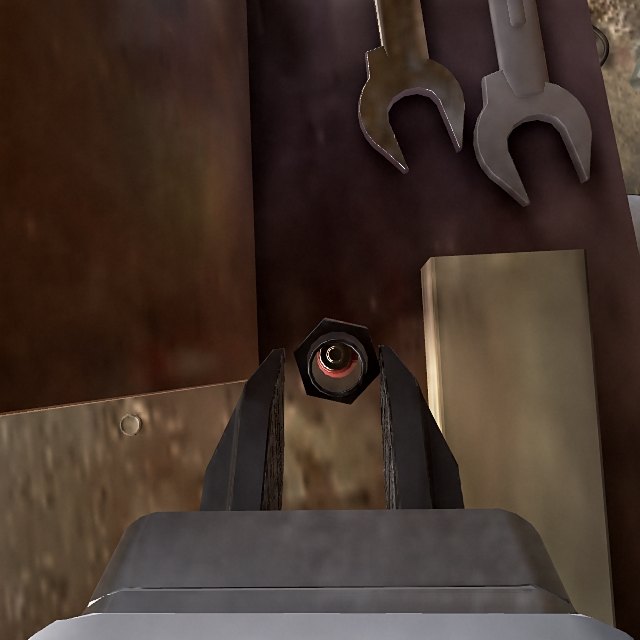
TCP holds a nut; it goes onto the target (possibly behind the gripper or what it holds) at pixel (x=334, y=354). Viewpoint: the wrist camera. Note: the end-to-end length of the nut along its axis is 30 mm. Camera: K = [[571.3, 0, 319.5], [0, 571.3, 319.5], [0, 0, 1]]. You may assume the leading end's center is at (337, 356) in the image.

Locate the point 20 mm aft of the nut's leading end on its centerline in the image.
(337, 363)

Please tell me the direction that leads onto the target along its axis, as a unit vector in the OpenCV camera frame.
[0.05, 0.06, 1.00]

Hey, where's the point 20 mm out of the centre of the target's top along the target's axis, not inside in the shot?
(333, 354)

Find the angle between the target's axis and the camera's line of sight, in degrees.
1

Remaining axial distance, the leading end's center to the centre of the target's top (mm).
Unclear when looking along the axis: roughly 0 to 18 mm. A side view would settle it.

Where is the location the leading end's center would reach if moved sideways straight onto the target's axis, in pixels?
(333, 354)

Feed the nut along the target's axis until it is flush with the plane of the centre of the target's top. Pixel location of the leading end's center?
(338, 356)

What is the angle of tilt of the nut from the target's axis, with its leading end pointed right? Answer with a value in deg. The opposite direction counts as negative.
-1

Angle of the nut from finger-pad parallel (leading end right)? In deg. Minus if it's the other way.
0

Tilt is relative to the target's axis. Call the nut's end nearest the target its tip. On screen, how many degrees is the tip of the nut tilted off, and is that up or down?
5°, up

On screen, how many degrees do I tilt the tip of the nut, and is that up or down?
5°, down

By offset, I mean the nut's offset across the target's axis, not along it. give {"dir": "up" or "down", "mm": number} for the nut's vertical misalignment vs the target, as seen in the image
{"dir": "down", "mm": 0.7}

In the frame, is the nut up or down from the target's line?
It's down from the line in the frame.
